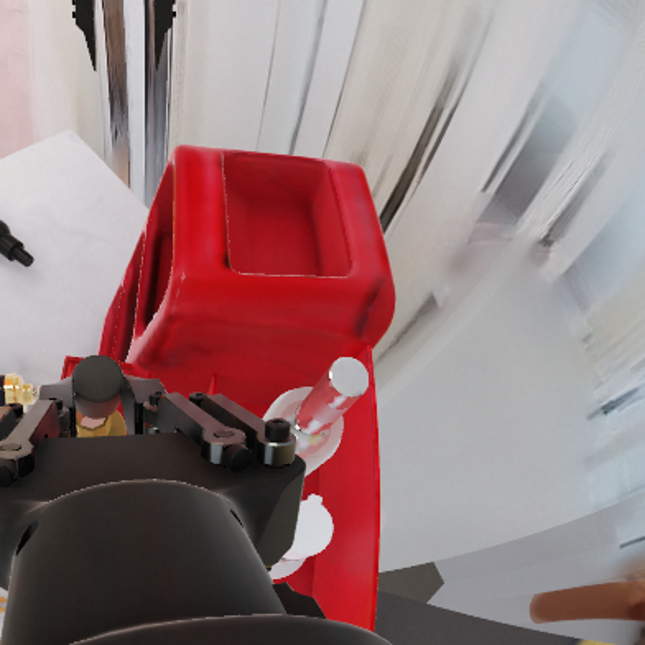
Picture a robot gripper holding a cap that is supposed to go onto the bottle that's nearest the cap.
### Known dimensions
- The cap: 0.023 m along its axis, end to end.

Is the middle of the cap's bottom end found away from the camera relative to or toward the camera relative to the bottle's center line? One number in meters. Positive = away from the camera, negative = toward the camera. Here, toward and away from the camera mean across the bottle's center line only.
0.0039
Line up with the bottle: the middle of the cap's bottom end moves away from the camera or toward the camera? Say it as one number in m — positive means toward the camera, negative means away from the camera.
0.0039
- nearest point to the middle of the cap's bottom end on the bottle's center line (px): (89, 406)
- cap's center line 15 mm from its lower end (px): (97, 384)
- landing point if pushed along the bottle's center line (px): (97, 405)
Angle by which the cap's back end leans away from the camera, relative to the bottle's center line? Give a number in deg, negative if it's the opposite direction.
-2
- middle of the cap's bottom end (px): (96, 397)
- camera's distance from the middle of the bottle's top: 24.7 cm
